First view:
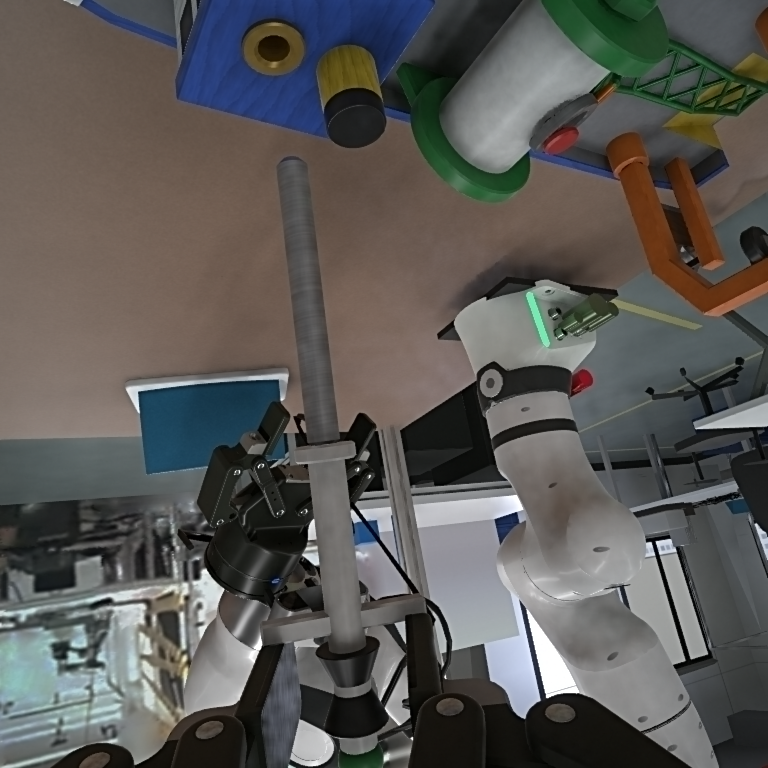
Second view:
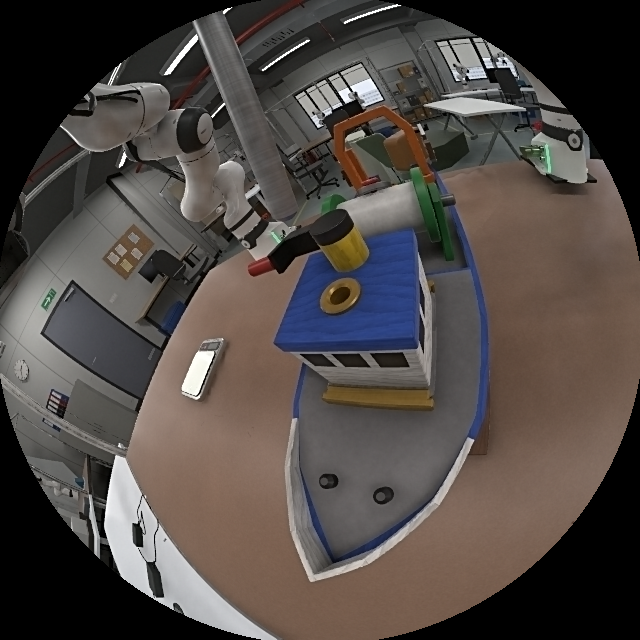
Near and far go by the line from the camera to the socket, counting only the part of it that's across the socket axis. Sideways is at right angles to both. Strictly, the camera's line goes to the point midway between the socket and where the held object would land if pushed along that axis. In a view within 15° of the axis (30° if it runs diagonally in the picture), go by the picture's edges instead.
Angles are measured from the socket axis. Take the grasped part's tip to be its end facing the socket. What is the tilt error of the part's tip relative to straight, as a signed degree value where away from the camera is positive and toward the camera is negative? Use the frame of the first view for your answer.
-16°
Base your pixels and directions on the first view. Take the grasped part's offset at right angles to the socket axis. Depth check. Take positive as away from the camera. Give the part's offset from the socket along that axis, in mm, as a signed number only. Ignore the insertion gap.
+2
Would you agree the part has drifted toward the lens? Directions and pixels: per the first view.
No
